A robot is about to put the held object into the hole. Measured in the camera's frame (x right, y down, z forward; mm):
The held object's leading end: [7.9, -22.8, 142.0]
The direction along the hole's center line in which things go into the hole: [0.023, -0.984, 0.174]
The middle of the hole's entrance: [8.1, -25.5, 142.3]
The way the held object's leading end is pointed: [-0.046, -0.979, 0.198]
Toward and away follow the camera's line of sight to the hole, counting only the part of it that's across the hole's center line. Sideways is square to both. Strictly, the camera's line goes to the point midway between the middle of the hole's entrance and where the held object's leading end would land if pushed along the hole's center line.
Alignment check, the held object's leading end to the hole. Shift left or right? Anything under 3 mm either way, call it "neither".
neither
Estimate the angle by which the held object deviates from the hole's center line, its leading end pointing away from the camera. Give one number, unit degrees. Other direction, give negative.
1
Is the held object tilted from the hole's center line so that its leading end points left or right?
Left
